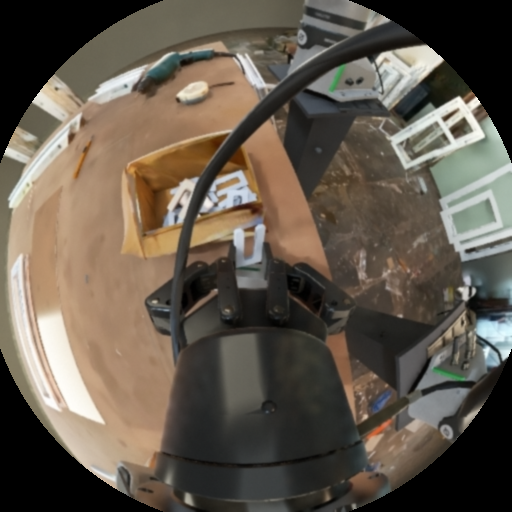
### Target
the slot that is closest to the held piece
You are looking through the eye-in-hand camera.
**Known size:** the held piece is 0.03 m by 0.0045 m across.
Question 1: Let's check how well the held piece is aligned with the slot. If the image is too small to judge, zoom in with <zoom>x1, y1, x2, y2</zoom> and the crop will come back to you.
<zoom>200, 200, 300, 300</zoom>
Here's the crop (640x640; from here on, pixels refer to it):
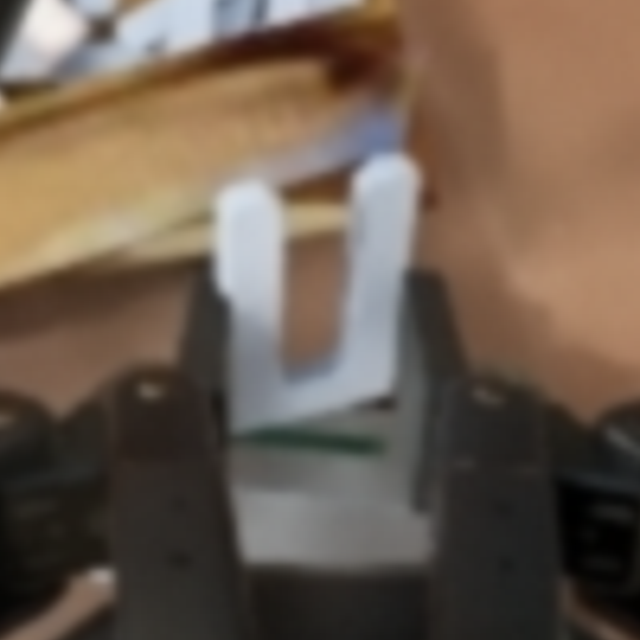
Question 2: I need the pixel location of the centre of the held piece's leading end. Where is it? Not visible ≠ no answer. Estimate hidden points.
[306, 407]
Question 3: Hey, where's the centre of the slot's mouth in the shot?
[283, 438]
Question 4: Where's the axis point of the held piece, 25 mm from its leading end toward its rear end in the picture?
[313, 302]
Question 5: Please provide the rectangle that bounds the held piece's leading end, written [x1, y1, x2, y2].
[218, 376, 392, 439]
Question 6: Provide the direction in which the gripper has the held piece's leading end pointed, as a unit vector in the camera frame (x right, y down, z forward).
[-0.07, 0.68, 0.73]
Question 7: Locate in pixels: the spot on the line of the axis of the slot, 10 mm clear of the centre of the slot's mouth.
[285, 389]
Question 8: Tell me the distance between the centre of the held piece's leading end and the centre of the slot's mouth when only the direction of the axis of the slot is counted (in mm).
10.1
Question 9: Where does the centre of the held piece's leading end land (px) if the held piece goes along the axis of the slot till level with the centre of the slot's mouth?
[304, 456]
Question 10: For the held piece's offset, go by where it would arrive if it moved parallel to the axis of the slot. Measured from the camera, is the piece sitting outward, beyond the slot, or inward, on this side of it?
Inward
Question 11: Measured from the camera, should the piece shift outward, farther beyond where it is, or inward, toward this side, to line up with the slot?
Outward
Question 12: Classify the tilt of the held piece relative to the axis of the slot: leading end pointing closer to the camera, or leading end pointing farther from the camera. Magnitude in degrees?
19 degrees farther
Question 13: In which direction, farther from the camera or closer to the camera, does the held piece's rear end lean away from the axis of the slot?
Closer
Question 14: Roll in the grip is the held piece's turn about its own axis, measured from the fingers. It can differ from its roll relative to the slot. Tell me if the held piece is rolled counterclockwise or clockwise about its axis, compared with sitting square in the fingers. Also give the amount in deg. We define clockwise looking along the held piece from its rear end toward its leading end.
21 degrees counterclockwise
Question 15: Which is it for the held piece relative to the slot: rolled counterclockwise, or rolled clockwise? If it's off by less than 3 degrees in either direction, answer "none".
Counterclockwise
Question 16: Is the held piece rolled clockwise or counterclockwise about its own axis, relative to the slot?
Counterclockwise
